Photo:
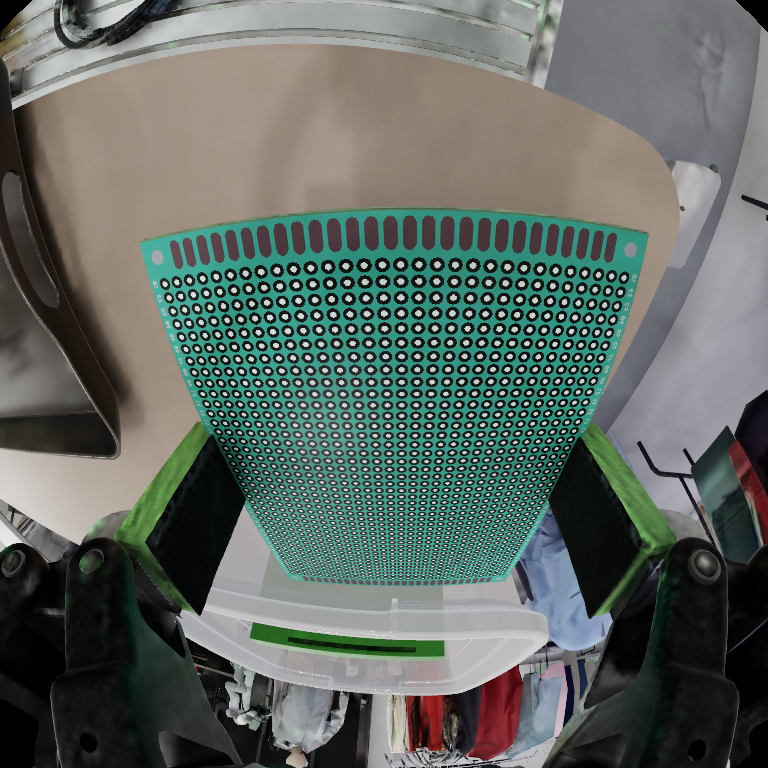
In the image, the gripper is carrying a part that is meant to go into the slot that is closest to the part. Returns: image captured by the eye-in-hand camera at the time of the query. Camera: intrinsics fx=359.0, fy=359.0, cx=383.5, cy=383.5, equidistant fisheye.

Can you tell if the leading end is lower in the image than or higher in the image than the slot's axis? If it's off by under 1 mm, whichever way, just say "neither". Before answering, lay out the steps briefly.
Leading end at (397,584), slot at (350,646)
Gap along the axis ≈ 113.7 mm
Pushed straight in, it lands at (394,644)
Its miss has a component of 3.0 px toward the top of the picture
Scale that way ≈ 1.43 px/mm
Offset = 3.0 / 1.43 = 2.1 mm
=> higher

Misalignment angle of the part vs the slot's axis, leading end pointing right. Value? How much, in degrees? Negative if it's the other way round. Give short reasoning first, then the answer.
Leading end at (397,584)
50 mm back along its center line: (396,514)
If it were straight, that would be at (399,513)
The difference has a component of 3.0 px left
At about 3.99 px/mm, that's 3.0 / 3.99 = 0.8 mm
Its tail end leans asin(0.8 / 50) = 1° that way, so its leading end points right
=> 1

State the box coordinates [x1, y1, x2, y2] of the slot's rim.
[287, 636, 415, 652]

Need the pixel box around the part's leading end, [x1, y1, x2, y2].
[289, 576, 504, 581]

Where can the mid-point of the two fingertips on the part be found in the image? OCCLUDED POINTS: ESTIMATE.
(395,439)

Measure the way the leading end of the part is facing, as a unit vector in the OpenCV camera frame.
[0.03, 0.80, 0.60]

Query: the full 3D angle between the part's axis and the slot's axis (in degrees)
1 deg
